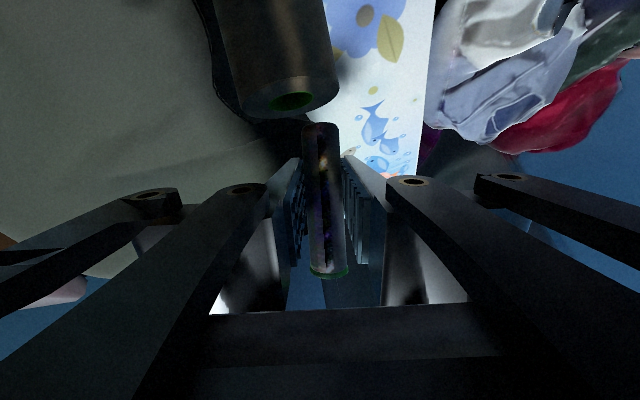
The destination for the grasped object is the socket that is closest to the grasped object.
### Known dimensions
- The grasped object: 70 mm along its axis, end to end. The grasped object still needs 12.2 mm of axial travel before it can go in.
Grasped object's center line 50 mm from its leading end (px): (325, 232)
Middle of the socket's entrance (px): (291, 102)
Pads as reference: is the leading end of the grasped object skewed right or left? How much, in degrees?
0 deg
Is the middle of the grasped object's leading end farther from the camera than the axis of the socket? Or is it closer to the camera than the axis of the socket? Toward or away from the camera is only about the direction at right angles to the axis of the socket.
Farther
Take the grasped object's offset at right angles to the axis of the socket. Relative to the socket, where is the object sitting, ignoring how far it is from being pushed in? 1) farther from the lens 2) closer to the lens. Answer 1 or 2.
1
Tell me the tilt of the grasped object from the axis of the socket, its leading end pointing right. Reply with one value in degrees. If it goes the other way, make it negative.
10
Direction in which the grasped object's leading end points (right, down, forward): [-0.05, -1.00, -0.07]
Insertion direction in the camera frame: [-0.22, -0.97, -0.13]
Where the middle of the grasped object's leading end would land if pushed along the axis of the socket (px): (313, 100)
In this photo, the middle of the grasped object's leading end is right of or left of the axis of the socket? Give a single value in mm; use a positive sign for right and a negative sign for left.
9.9
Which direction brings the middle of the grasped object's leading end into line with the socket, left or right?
Left
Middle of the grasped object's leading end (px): (319, 127)
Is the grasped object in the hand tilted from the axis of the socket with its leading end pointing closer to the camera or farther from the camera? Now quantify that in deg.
Farther, 4 deg
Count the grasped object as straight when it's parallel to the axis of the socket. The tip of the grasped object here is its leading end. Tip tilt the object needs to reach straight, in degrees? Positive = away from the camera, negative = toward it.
-4°
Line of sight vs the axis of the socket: 72 deg
